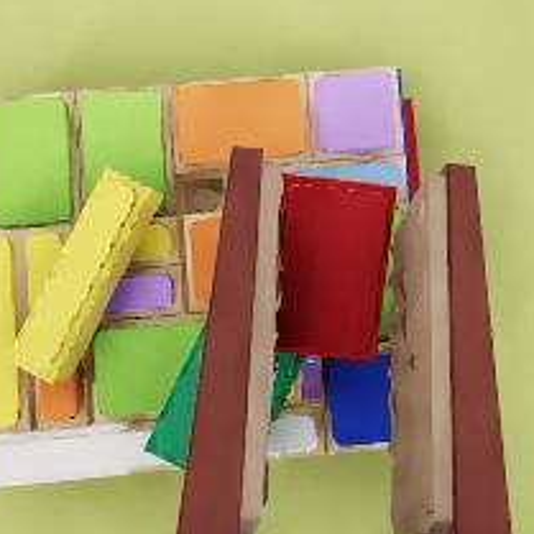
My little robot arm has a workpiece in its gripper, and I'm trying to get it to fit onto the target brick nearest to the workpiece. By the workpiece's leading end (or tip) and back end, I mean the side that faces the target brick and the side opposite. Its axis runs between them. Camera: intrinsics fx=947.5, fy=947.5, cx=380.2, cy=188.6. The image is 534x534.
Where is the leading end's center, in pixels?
(322,259)

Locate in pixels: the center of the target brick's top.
(238,374)

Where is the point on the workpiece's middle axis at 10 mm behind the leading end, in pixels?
(328,269)

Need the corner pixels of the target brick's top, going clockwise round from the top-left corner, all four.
(240,261), (325,301), (235,489), (149,448)

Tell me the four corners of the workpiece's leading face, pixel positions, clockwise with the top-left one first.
(277,170), (386,183), (366,346), (257,335)

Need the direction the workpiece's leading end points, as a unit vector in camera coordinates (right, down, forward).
[-0.14, -0.06, 0.99]

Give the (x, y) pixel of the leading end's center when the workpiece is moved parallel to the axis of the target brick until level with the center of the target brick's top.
(323,260)

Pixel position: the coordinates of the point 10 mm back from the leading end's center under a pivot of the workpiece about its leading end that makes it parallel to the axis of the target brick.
(321,256)

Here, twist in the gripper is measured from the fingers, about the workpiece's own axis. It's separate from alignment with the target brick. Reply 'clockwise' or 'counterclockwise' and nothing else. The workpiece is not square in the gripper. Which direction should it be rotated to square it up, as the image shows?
counterclockwise

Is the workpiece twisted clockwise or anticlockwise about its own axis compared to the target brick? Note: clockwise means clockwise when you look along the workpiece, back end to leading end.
anticlockwise

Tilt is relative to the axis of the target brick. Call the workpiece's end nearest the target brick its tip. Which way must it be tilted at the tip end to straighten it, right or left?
right

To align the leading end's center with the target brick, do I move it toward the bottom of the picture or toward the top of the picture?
down

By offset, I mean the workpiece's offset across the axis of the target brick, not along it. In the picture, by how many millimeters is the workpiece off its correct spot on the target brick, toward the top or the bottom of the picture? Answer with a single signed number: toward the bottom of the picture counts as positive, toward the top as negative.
-16.6 mm

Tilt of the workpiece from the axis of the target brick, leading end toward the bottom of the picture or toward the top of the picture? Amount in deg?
up, 9.6°
